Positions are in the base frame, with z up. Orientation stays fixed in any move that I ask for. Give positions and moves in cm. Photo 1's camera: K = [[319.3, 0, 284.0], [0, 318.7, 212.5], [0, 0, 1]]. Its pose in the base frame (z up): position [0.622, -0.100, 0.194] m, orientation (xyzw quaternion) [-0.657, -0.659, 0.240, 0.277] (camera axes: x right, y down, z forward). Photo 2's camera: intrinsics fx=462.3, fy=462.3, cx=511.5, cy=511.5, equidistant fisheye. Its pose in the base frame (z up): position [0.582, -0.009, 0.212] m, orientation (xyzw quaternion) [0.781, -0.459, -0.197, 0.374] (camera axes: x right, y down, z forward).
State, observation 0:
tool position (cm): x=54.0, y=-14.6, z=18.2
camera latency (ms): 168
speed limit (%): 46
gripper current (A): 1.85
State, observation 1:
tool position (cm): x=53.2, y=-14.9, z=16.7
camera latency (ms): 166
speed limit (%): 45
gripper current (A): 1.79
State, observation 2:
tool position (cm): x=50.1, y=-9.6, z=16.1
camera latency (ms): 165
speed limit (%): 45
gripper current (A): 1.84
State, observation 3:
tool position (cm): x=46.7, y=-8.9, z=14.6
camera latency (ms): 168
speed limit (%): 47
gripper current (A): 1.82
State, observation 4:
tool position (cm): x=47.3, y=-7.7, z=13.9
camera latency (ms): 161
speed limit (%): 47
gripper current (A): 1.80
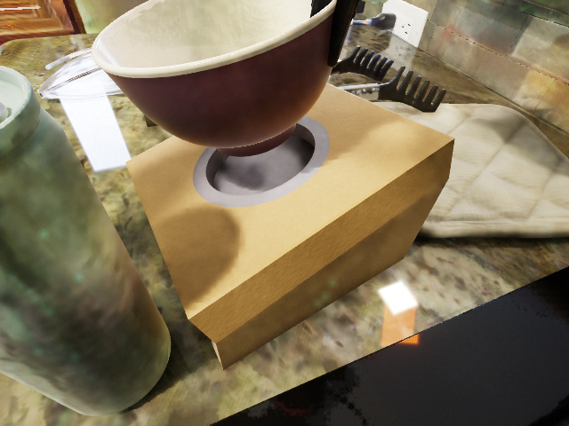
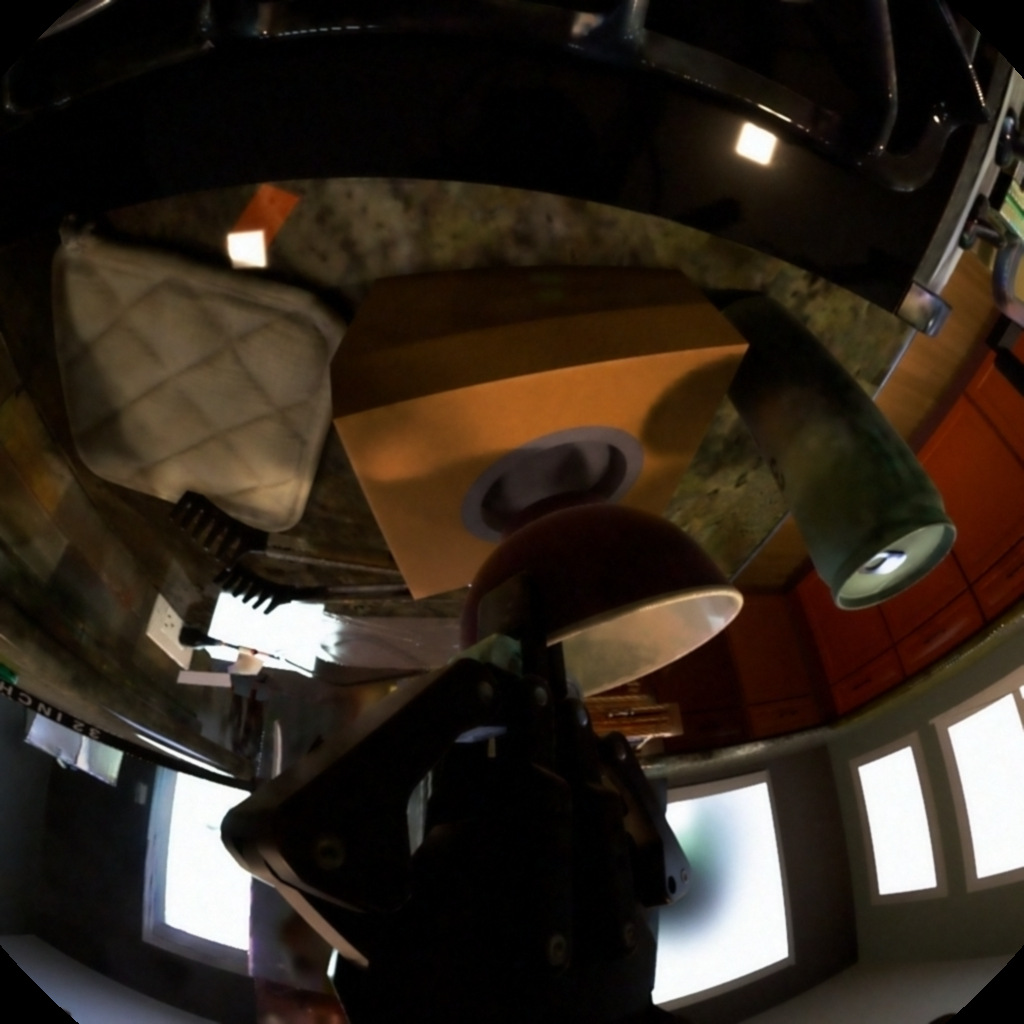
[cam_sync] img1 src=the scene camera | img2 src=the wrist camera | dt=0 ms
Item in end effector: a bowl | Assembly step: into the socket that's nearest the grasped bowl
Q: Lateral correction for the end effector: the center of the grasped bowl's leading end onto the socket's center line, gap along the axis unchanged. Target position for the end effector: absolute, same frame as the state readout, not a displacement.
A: x=48.0, y=-7.8, z=13.9
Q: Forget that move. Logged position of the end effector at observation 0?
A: x=54.0, y=-14.6, z=18.2
